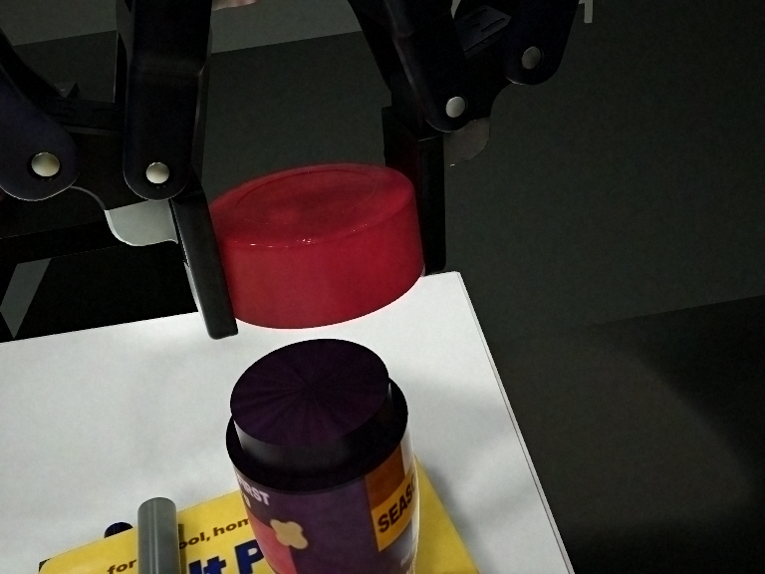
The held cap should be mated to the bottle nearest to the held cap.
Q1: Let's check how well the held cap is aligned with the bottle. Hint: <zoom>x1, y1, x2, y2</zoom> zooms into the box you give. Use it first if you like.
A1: <zoom>210, 160, 600, 550</zoom>
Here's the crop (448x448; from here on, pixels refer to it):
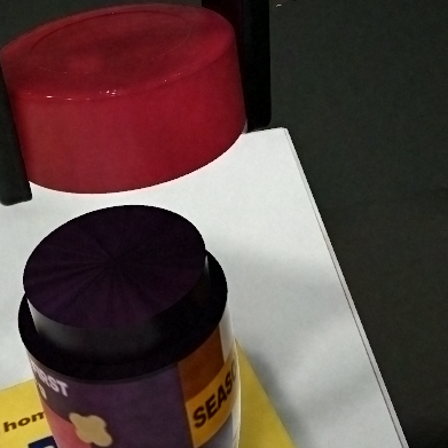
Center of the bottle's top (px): (114, 261)
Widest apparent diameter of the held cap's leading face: 238 px
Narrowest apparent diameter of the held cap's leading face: 105 px
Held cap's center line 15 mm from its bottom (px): (115, 66)
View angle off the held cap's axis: 64.1 degrees
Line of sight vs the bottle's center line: 50.5 degrees
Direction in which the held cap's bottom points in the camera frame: [0.14, 0.88, 0.46]
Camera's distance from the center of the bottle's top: 19.2 cm

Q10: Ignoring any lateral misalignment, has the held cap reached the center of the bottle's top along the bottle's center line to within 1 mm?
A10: No
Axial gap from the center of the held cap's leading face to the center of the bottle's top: 32.1 mm
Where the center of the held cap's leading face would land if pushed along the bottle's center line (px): (150, 249)

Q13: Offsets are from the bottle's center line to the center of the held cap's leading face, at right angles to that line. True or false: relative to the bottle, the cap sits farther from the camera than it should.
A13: True

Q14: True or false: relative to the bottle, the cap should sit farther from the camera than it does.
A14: False

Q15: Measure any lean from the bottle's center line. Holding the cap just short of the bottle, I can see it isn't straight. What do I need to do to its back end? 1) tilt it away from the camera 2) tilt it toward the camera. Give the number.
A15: 2

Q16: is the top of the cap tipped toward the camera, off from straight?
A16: no
